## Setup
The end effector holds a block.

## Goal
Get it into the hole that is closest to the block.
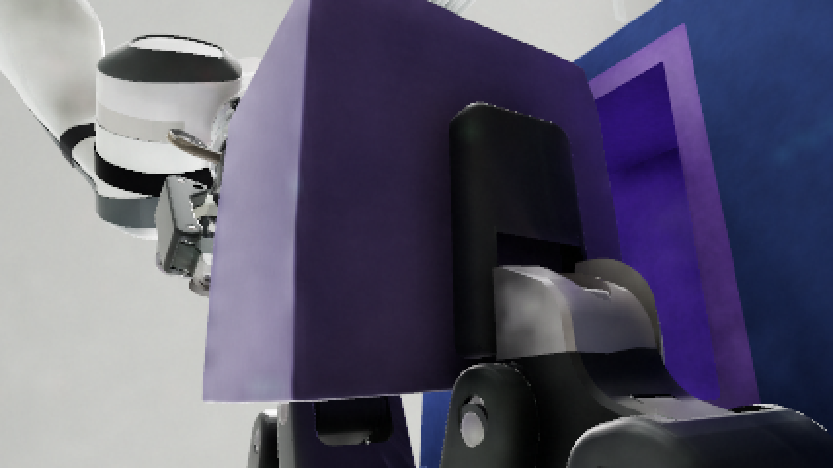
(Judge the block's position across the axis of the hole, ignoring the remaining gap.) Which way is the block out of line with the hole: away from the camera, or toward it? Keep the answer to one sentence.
It is out of line away from the camera.

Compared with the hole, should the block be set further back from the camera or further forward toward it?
Further forward

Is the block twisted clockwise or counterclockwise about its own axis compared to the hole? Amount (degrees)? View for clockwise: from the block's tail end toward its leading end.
0.4 degrees clockwise

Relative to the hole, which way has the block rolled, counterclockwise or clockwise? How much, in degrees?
0.4 degrees clockwise

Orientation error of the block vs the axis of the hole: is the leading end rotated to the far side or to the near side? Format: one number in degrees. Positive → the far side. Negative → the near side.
2.6

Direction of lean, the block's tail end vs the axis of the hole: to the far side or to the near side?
Near side
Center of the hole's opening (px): [561, 247]
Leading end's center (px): [513, 240]
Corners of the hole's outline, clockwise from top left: [477, 167], [662, 58], [732, 399], [478, 403]
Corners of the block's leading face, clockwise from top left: [435, 166], [589, 64], [654, 376], [450, 385]
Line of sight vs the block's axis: 48.5 degrees
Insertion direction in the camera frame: [0.85, 0.27, 0.45]
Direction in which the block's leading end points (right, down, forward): [0.86, 0.15, 0.49]
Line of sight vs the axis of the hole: 45.7 degrees
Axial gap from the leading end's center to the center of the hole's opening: 5.1 mm
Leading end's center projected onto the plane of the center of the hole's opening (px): [529, 245]
